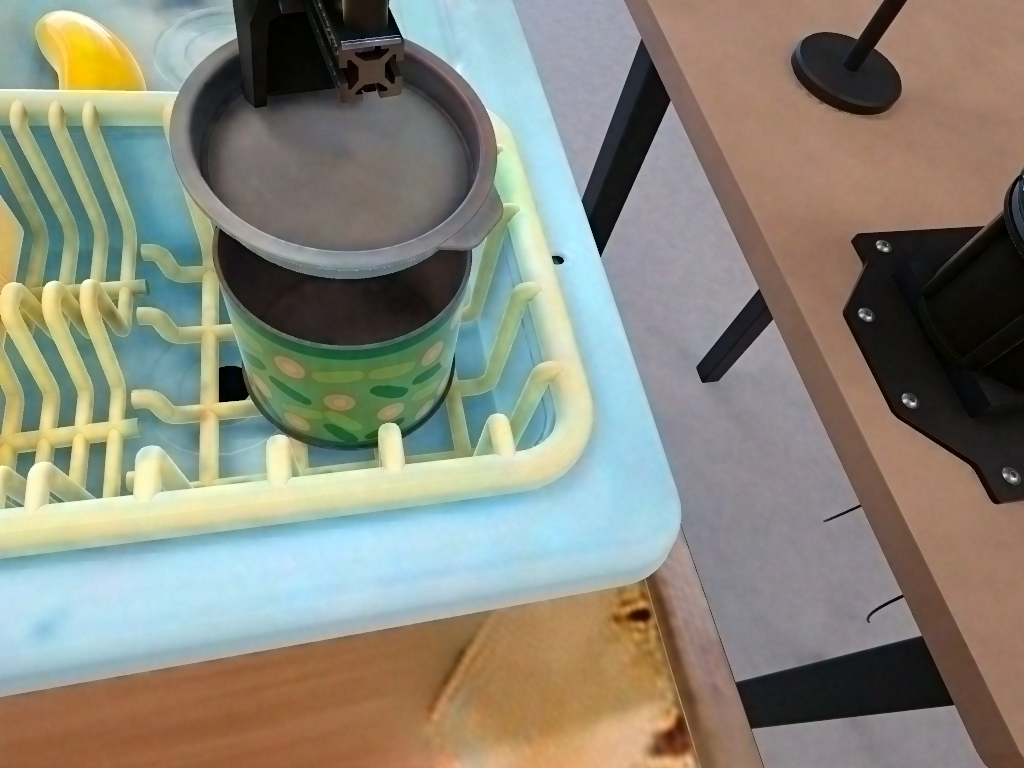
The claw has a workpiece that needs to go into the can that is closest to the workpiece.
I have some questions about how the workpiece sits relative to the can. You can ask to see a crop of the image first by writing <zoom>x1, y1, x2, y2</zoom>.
<zoom>50, 70, 570, 590</zoom>
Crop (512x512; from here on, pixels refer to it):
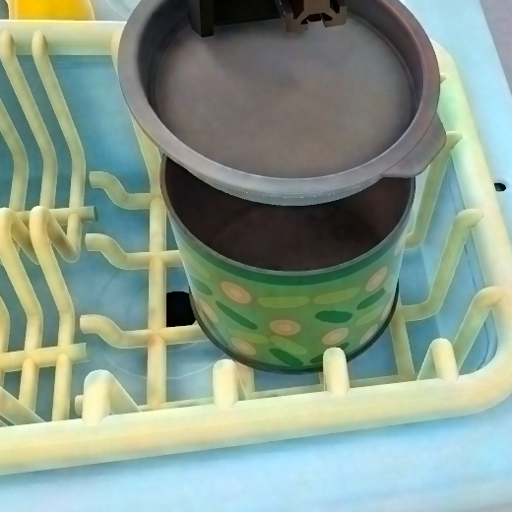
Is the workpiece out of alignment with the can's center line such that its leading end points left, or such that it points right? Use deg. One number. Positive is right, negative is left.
0
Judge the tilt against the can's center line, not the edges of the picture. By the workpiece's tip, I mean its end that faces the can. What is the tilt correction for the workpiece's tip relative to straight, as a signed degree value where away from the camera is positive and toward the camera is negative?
-5°
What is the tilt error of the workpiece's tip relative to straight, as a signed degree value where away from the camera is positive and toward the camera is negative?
+5°
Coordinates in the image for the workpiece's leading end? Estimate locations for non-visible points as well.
(288, 95)
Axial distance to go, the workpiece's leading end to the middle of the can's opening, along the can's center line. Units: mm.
26.1 mm
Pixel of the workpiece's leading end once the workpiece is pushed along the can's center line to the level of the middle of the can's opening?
(291, 172)
